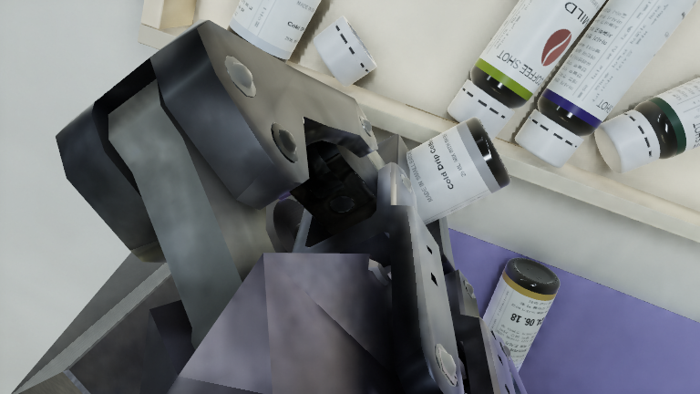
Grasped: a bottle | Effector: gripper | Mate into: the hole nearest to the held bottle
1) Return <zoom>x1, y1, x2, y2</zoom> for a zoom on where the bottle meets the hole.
<zoom>230, 64, 560, 394</zoom>
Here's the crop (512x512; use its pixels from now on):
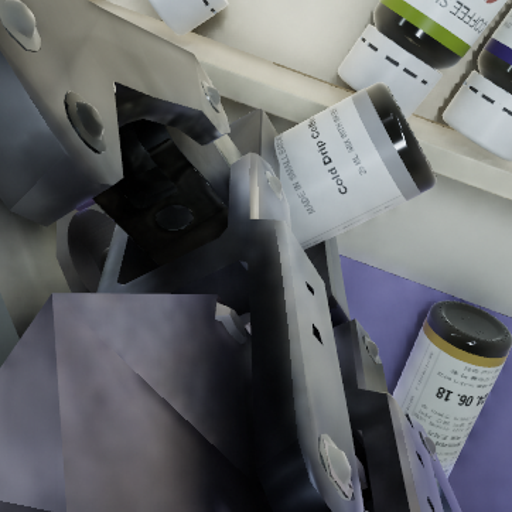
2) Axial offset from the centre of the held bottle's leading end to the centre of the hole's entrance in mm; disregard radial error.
1.3 mm
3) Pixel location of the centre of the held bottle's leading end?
[122, 280]
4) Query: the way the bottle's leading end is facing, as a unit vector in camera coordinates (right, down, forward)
[-0.84, 0.45, 0.31]
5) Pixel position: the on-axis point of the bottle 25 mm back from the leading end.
[216, 231]
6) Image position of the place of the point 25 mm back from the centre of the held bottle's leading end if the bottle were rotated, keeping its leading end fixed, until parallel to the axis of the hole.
[211, 235]
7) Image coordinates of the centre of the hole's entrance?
[106, 258]
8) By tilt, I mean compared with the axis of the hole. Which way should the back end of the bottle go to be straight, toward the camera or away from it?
Toward the camera, by 8°.
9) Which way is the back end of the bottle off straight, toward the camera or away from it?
Away from the camera, by 8°.
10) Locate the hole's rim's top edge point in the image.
[81, 209]
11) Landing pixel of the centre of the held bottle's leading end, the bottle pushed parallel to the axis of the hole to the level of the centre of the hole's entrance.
[117, 282]
